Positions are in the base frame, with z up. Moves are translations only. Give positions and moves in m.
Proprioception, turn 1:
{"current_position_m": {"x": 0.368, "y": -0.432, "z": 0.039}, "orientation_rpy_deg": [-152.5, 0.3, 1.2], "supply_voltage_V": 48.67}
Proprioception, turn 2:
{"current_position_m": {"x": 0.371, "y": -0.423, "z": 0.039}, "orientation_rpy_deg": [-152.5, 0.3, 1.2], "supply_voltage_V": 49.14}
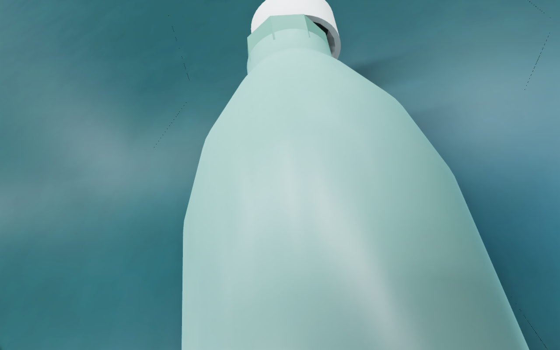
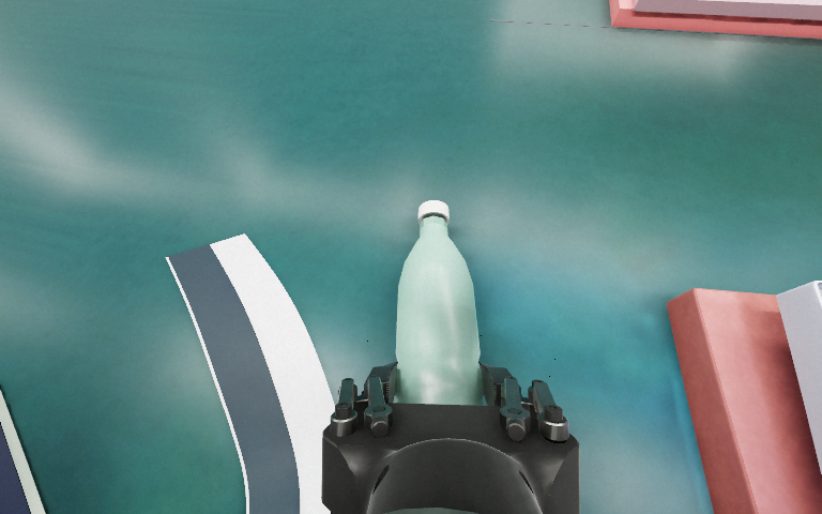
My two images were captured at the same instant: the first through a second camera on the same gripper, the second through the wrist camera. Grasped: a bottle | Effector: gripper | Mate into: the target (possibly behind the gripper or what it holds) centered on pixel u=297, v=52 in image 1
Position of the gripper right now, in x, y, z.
{"x": 0.371, "y": -0.423, "z": 0.039}
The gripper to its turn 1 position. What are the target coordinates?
{"x": 0.368, "y": -0.432, "z": 0.039}
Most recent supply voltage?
49.14 V
